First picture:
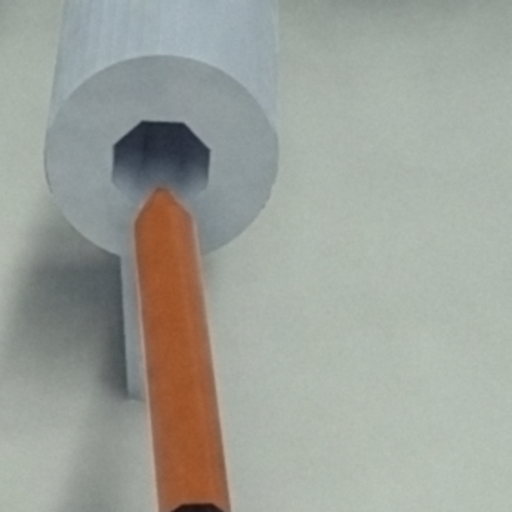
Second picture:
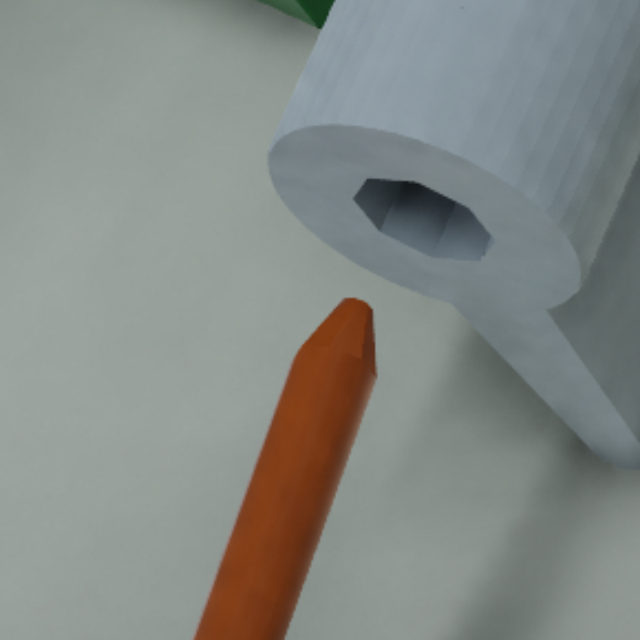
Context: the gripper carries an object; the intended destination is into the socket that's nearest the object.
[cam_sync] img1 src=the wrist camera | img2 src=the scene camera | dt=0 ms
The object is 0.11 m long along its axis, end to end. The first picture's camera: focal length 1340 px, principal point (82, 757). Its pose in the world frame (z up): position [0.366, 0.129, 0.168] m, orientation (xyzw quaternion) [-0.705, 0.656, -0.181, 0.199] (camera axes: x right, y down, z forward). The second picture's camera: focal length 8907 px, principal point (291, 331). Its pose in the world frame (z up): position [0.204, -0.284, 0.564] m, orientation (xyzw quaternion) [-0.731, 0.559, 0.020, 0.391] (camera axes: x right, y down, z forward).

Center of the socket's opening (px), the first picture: (160, 166)
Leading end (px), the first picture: (160, 197)
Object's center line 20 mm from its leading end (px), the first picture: (173, 318)
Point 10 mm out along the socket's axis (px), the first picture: (156, 221)
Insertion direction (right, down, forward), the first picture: [0.07, -0.85, 0.52]
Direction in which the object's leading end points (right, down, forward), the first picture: [-0.03, -0.84, 0.54]
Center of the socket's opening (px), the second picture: (423, 219)
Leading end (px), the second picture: (356, 306)
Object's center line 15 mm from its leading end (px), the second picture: (300, 464)
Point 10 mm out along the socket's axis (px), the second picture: (377, 324)
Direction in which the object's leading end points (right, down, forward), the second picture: [0.30, -0.82, 0.48]
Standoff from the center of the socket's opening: 10.7 mm
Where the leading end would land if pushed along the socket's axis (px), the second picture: (406, 194)
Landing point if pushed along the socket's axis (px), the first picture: (164, 138)
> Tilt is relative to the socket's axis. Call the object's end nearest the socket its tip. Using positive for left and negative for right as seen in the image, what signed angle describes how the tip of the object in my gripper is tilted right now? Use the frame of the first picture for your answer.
6°
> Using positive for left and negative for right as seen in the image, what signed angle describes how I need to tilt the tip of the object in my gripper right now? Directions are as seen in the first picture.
-6°
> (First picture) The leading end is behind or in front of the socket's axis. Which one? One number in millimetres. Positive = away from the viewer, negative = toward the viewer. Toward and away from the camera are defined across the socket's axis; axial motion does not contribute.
-3.6
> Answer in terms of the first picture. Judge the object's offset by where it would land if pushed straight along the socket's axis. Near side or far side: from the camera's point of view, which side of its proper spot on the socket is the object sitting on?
Near side
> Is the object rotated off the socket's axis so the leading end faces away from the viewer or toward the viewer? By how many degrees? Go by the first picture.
Away, 1°
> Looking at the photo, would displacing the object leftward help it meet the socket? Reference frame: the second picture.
No
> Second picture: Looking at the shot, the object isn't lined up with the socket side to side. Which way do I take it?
Right
